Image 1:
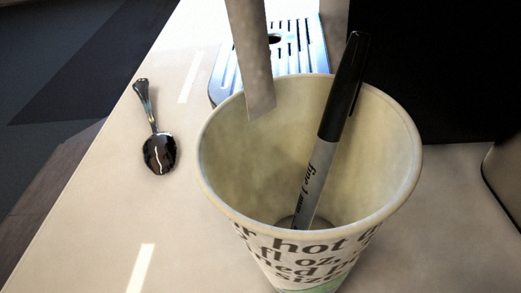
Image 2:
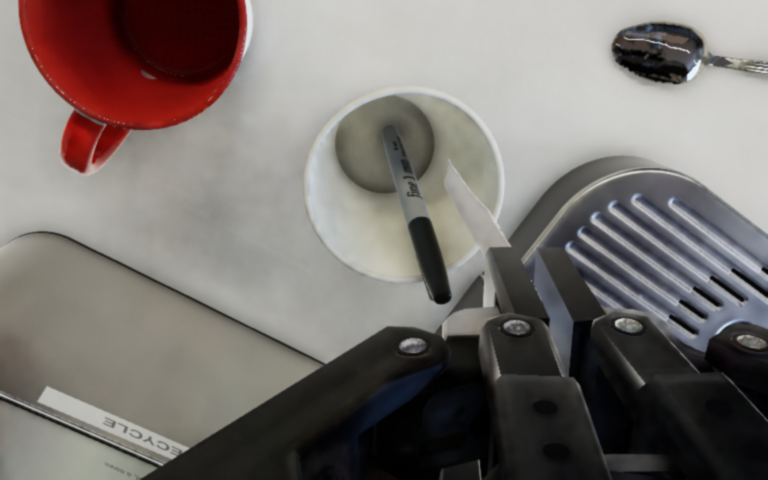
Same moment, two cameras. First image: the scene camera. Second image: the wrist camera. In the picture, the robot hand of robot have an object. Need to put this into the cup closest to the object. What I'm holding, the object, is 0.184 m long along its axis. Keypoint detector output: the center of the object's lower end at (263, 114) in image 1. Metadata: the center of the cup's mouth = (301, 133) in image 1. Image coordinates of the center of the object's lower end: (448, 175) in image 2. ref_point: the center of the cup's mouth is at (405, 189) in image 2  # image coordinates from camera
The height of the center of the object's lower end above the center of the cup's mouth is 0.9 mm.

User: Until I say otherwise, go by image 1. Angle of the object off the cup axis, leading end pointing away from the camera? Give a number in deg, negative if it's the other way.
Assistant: 4
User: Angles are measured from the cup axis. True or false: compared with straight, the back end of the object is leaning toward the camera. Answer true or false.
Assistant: true
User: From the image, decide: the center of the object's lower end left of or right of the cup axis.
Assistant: left
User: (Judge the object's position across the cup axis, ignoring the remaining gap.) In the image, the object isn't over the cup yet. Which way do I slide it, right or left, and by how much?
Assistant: Right, 15 mm
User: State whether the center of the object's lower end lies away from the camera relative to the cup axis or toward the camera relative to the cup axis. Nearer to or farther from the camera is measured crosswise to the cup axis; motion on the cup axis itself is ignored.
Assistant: away
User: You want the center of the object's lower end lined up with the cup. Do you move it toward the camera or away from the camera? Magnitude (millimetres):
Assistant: toward, 13 mm
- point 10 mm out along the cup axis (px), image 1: (300, 114)
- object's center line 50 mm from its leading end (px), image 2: (462, 199)
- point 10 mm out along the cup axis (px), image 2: (407, 194)
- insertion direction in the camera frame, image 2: [-0.08, -0.29, 0.95]
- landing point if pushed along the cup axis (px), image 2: (448, 175)
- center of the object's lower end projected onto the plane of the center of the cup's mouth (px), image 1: (263, 116)
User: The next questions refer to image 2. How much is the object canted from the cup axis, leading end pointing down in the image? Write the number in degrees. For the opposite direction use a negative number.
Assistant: 2
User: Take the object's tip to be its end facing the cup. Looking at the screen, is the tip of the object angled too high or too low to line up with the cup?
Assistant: Too low
